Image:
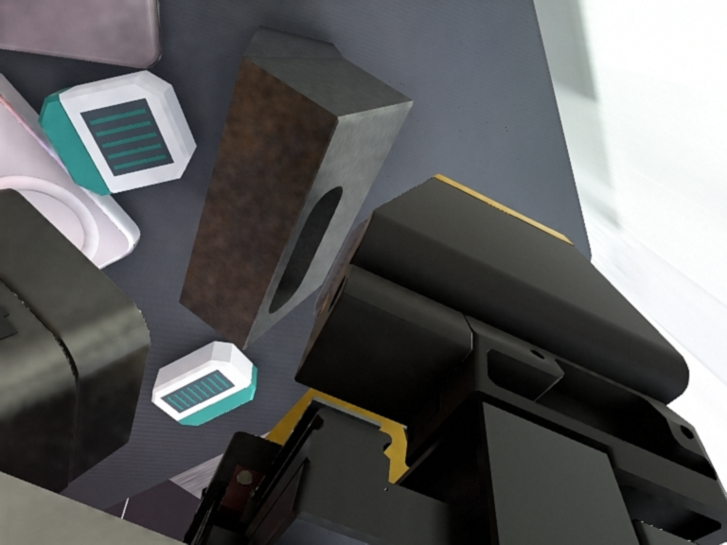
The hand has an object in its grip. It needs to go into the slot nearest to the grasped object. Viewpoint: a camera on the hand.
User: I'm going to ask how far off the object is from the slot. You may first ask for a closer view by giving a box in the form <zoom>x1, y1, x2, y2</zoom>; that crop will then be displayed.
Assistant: <zoom>170, 110, 410, 350</zoom>
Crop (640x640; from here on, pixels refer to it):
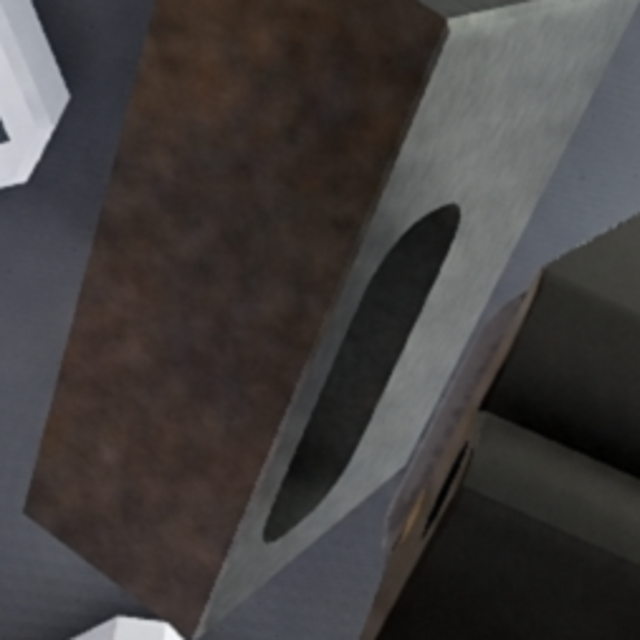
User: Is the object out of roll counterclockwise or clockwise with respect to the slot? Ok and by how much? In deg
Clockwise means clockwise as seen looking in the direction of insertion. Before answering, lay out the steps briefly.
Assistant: Across its leading end, its midline runs from (389, 518) to (507, 289)
Matched to the slot, that would run from (388, 518) to (507, 288)
So it's rolled about 1° counterclockwise
Answer: Counterclockwise, 1°
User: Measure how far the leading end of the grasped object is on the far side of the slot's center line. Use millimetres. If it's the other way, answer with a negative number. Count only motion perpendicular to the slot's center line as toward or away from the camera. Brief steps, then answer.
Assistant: Leading end at (444, 412), slot at (358, 384)
Gap along the axis ≈ 11.9 mm
Pushed straight in, it lands at (369, 360)
Its miss has a component of 4.0 px to the near side
Scale that way ≈ 2.11 px/mm
Offset = 4.0 / 2.11 = 1.9 mm
Answer: -1.9
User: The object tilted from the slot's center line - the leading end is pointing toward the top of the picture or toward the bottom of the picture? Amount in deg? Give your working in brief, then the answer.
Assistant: Leading end at (444, 412)
10 mm back along its center line: (506, 457)
If it were straight, that would be at (507, 456)
The difference has a component of 1.9 px toward the bottom of the picture
At about 7.88 px/mm, that's 1.9 / 7.88 = 0.2 mm
Its rear end leans asin(0.2 / 10) = 1° that way, so its leading end points toward the top of the picture
Answer: Up, 1°
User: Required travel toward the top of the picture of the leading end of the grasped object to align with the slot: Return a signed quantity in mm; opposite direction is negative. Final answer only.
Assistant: -3.4
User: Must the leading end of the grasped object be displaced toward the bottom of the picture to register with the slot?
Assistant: Yes
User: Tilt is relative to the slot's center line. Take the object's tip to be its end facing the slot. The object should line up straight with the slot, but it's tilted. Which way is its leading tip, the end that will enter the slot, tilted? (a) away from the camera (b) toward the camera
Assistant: a
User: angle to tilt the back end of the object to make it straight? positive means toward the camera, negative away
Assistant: -2°
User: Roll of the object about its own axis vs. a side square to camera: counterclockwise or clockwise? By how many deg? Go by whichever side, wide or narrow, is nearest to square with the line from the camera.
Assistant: Counterclockwise, 36°
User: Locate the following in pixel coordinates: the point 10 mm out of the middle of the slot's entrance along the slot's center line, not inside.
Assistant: (419, 427)
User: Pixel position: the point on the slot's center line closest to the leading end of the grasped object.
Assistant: (431, 435)
